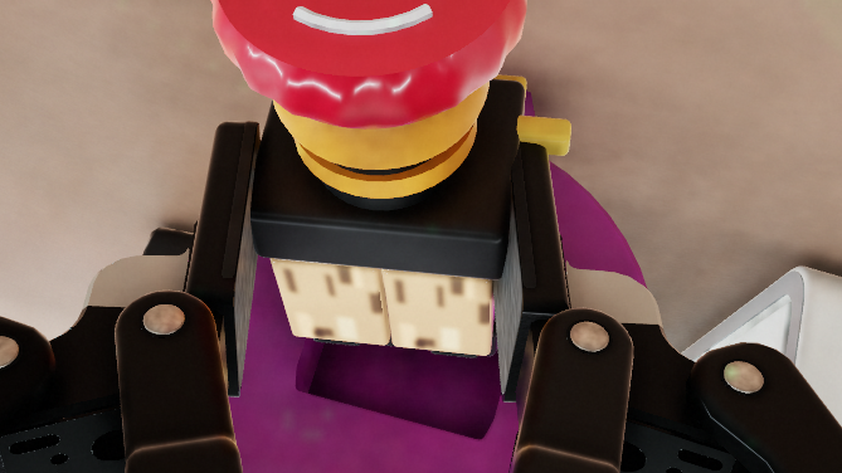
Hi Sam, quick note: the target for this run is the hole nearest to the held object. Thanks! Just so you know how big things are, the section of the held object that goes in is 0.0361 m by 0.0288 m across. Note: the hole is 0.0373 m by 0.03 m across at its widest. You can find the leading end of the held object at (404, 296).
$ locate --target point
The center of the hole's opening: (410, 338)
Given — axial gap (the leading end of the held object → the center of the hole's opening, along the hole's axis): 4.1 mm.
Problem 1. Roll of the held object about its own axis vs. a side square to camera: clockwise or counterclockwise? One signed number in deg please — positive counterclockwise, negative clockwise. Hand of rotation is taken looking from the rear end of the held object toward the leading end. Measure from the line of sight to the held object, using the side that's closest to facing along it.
-14
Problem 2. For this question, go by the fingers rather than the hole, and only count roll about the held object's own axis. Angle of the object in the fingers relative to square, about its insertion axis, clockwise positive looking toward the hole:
+8°
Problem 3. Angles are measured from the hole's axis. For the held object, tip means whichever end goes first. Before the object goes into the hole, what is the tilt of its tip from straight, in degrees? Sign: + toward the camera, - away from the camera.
+10°
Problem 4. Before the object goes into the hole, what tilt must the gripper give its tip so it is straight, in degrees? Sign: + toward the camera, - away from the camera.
-10°
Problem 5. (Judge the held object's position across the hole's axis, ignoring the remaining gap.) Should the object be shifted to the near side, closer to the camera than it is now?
Yes
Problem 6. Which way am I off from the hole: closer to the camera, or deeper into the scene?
Deeper into the scene.
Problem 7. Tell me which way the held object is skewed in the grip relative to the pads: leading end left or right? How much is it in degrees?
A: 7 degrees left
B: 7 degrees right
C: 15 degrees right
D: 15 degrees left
B
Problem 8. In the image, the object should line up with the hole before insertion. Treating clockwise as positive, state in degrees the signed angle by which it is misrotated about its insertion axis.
-8°
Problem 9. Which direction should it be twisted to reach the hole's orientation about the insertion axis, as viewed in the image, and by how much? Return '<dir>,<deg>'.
clockwise,8
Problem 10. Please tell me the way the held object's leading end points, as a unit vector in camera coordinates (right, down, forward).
[0.02, 0.52, 0.86]
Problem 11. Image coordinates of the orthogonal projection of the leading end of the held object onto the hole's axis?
(410, 331)
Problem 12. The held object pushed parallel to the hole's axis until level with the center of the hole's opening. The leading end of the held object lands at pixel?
(405, 303)
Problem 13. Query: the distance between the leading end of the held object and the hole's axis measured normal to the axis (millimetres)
6.9 mm
